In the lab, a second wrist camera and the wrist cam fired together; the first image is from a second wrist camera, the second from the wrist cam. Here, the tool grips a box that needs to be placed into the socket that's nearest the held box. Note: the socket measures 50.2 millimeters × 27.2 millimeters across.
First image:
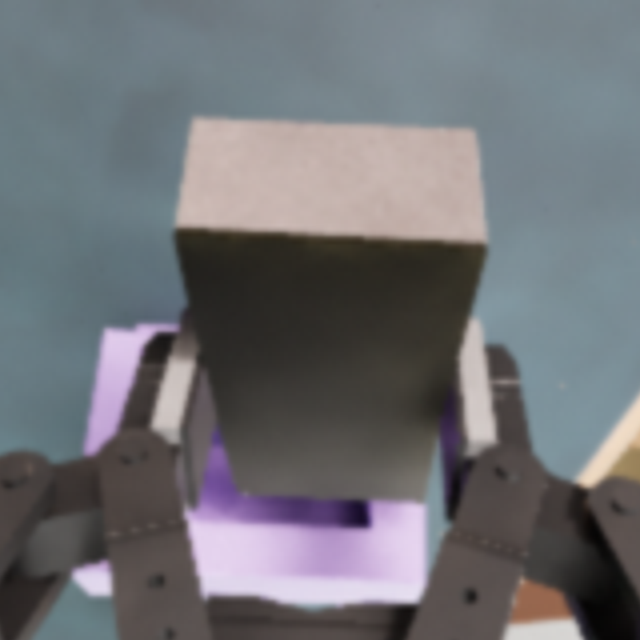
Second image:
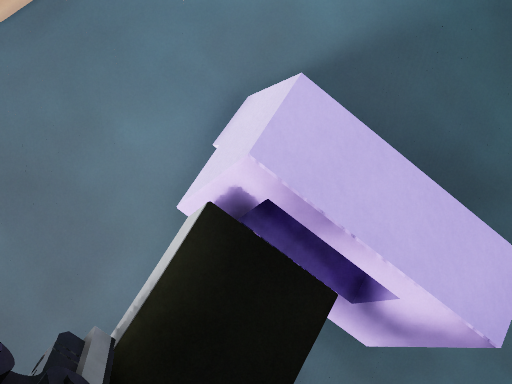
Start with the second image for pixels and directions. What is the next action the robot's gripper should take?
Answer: Swing the box's tail end 3° closer to the camera, pivoting on its leading end. Move the box 14.9 mm right and 1.1 mm farther from the camera. Then slide it straight in.
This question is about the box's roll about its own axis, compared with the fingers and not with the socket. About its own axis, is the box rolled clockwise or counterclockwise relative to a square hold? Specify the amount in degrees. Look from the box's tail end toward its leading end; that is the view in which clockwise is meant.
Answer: Clockwise, 1°
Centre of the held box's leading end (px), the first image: (333, 453)
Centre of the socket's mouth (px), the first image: (278, 474)
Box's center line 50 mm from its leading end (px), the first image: (333, 362)
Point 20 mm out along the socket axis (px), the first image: (274, 448)
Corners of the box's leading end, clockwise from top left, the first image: (247, 406), (425, 415), (424, 504), (237, 494)
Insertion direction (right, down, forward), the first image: [-0.01, 0.45, 0.89]
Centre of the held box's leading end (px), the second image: (259, 252)
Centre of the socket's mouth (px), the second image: (313, 256)
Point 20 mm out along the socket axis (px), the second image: (283, 311)
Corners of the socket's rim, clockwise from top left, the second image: (233, 216), (268, 198), (400, 298), (352, 303)
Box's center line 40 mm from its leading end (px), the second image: (188, 370)
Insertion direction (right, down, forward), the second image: [0.49, -0.77, 0.40]
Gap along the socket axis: 8.2 mm
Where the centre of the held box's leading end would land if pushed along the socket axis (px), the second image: (272, 230)
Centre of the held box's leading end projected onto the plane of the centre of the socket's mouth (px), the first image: (333, 464)
